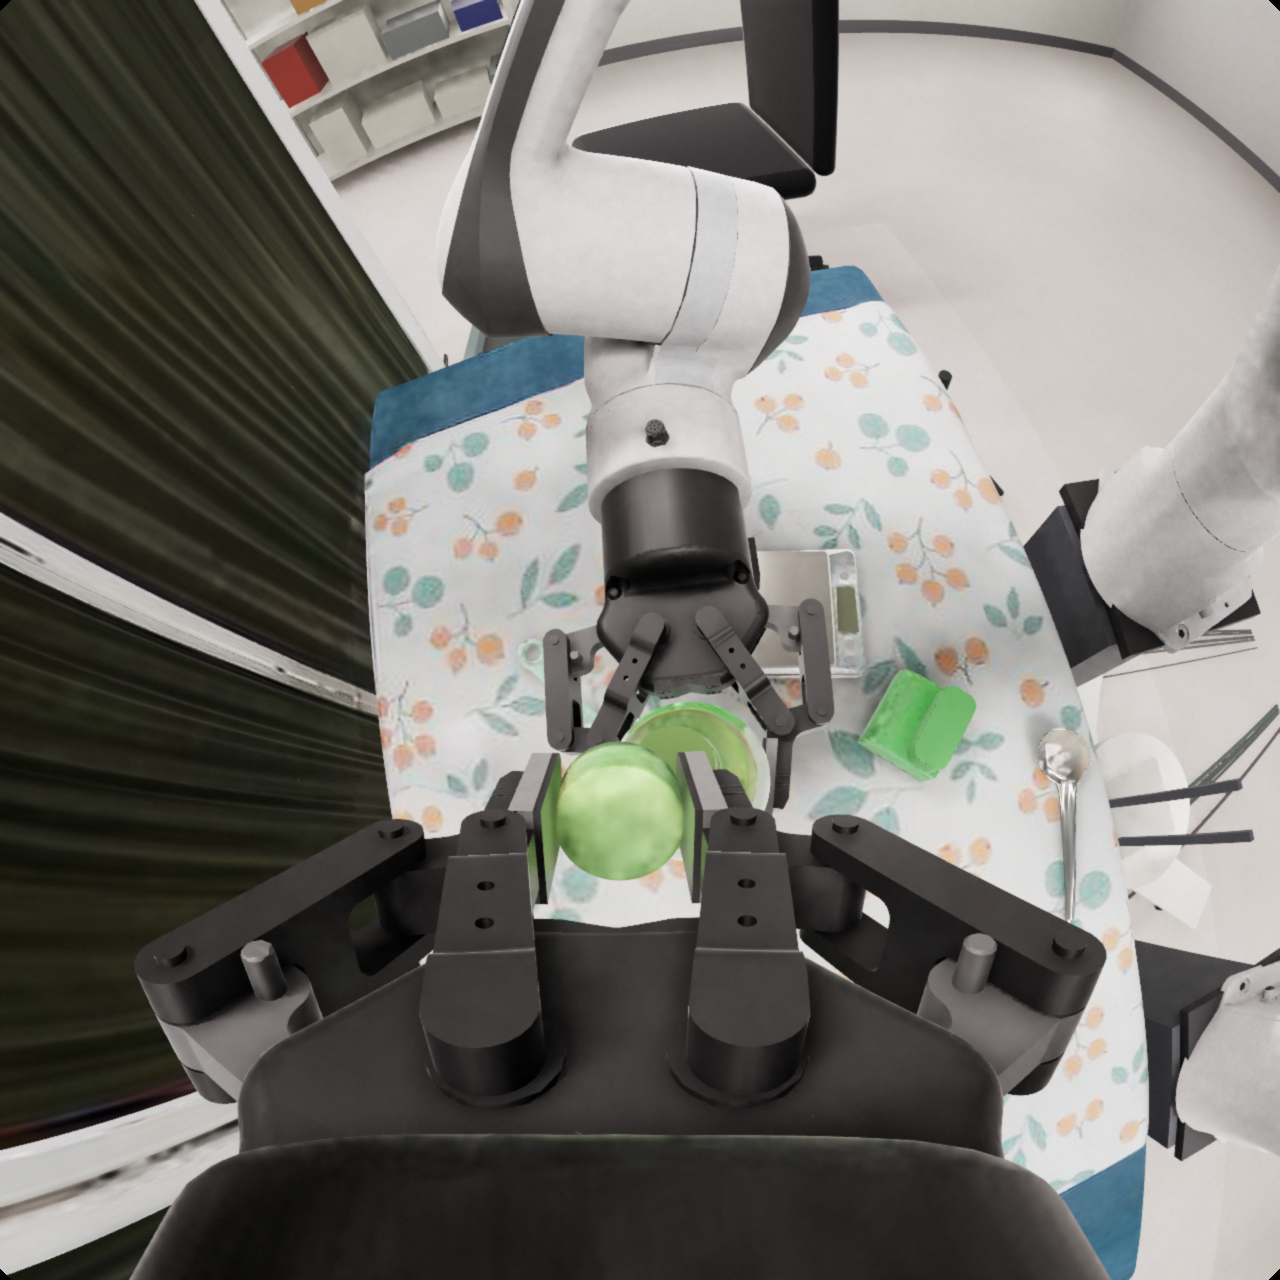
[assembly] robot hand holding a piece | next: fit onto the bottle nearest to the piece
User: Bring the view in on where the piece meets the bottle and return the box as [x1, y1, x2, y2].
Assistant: [520, 690, 800, 970]
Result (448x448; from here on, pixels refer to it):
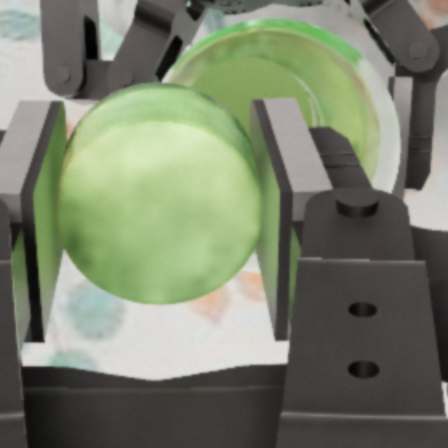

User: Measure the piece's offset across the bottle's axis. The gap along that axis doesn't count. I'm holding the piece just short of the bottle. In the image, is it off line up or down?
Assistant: down

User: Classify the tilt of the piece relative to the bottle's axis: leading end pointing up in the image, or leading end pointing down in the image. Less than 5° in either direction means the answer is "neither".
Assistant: Up

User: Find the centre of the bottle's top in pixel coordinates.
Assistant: [245, 122]

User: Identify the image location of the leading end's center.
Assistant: [159, 173]

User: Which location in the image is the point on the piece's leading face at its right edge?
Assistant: [255, 166]

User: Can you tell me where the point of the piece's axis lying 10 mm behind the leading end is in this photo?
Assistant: [159, 199]

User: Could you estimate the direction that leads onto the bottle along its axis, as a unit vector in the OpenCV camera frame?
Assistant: [0.17, 0.29, 0.94]

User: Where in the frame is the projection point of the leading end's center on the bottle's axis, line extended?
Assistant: [222, 103]
